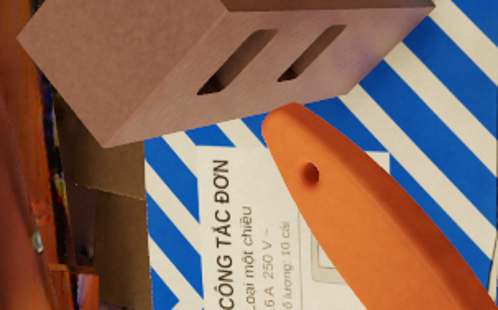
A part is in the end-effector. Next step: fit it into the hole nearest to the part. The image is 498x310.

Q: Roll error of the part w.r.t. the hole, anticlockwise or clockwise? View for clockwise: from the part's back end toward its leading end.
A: Anticlockwise

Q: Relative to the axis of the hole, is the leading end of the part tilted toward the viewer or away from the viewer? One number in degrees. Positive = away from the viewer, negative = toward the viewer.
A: 0

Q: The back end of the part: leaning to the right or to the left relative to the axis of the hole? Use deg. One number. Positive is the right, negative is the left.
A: -1

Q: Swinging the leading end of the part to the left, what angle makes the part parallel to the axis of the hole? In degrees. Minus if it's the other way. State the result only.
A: 1

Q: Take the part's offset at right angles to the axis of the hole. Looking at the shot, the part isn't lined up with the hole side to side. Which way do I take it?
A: Right

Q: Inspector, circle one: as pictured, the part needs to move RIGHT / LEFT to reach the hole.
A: Right

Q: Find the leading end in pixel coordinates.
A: (274, 111)

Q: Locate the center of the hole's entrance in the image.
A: (237, 62)

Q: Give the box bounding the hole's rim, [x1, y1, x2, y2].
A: [193, 28, 282, 96]

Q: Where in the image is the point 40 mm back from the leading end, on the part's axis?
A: (396, 262)

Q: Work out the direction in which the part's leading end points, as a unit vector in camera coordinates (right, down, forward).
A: [-0.62, -0.77, 0.16]

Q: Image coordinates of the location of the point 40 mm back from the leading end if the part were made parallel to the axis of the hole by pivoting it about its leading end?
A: (398, 260)

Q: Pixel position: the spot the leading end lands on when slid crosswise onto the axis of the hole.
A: (278, 110)

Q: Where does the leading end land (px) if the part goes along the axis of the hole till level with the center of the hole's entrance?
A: (234, 62)
